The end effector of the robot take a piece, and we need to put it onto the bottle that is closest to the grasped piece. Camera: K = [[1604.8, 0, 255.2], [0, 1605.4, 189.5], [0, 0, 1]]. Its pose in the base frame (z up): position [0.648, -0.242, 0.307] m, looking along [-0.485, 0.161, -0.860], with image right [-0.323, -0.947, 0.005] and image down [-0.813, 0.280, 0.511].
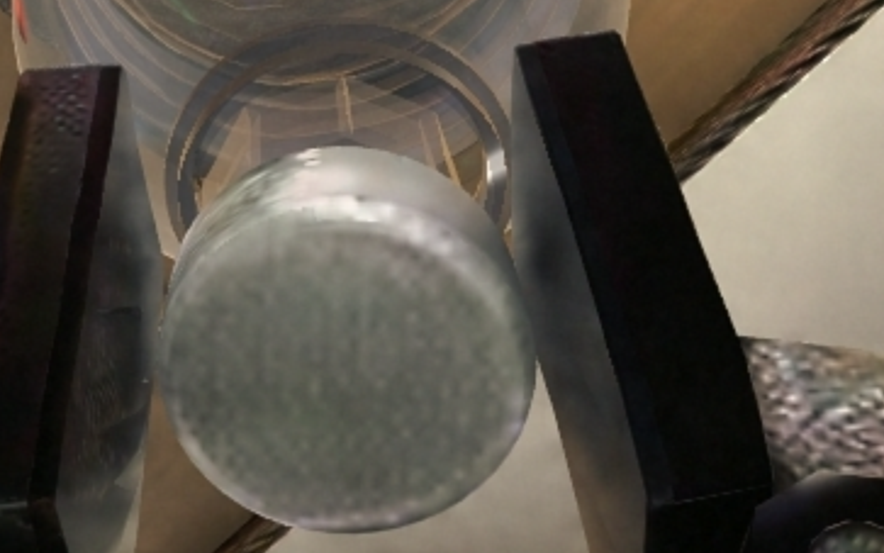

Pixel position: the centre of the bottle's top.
(336, 241)
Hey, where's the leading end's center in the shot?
(344, 310)
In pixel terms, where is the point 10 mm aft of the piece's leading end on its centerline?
(349, 382)
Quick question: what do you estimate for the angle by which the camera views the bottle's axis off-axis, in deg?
33°
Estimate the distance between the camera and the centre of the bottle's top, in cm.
12.5 cm
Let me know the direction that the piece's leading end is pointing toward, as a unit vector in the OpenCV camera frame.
[0.01, -0.42, 0.91]
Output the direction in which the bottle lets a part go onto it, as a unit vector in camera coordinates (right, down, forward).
[-0.01, -0.51, 0.86]
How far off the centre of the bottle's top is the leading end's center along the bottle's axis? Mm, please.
9.0 mm
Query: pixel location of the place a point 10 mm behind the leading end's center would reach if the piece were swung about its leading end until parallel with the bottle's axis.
(351, 395)
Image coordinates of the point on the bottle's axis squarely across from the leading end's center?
(342, 308)
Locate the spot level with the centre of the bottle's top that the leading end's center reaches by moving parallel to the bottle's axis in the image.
(338, 244)
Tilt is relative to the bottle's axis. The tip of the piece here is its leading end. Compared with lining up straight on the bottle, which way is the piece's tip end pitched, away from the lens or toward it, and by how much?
Away from the lens, 6°
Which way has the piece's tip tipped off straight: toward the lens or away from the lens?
Away from the lens, by 6°.
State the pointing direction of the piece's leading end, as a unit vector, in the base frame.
[-0.11, 0.02, -0.99]
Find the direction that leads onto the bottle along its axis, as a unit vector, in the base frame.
[0.00, 0.00, -1.00]
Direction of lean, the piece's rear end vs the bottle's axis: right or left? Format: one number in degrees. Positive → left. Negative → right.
0
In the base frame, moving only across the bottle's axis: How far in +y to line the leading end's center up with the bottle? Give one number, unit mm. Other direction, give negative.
+0.1
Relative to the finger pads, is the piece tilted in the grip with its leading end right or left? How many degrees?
Left, 1°
